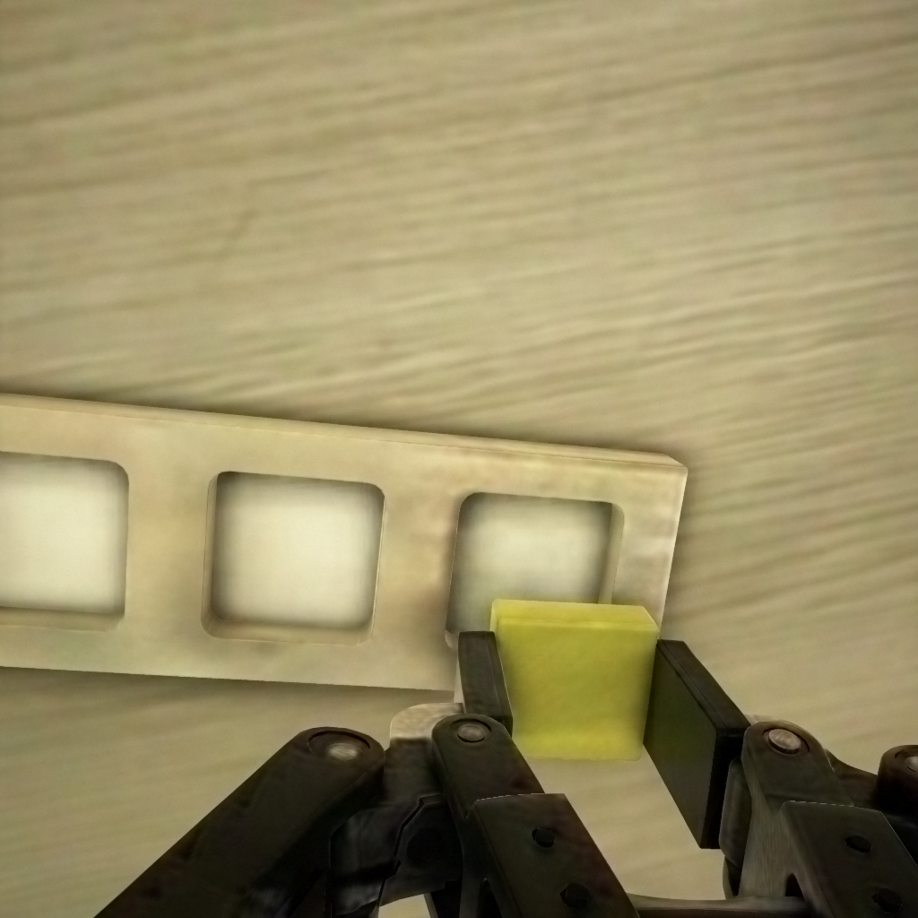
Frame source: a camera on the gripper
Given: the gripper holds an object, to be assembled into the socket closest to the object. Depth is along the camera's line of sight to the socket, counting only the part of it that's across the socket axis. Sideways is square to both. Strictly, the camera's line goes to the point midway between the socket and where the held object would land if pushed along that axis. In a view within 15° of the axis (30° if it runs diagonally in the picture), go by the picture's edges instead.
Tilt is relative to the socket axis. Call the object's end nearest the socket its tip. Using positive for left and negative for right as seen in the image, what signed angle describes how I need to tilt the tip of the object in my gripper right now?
2°
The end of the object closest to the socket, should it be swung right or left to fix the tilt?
It should be swung left.
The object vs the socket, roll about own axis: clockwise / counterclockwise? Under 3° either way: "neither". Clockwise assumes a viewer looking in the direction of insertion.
neither
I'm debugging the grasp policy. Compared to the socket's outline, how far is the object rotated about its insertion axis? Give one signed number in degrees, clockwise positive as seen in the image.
-2°
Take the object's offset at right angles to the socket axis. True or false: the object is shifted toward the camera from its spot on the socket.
False
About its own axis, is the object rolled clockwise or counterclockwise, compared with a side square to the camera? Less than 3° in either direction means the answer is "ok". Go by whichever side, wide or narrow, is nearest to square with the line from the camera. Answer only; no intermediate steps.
clockwise
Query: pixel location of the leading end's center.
[561, 667]
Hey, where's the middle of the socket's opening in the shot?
[534, 578]
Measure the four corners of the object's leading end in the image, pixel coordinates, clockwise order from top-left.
[491, 597], [644, 604], [627, 733], [480, 728]
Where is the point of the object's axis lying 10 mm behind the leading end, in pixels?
[571, 690]
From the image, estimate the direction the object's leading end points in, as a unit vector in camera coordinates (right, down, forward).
[-0.06, -0.21, 0.97]
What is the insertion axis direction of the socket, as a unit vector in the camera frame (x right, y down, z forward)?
[-0.10, -0.21, 0.97]
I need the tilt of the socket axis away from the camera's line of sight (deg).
23
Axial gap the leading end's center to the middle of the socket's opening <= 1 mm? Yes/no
no
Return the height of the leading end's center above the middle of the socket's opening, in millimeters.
8
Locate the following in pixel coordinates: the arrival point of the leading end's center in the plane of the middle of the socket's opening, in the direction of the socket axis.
[553, 650]
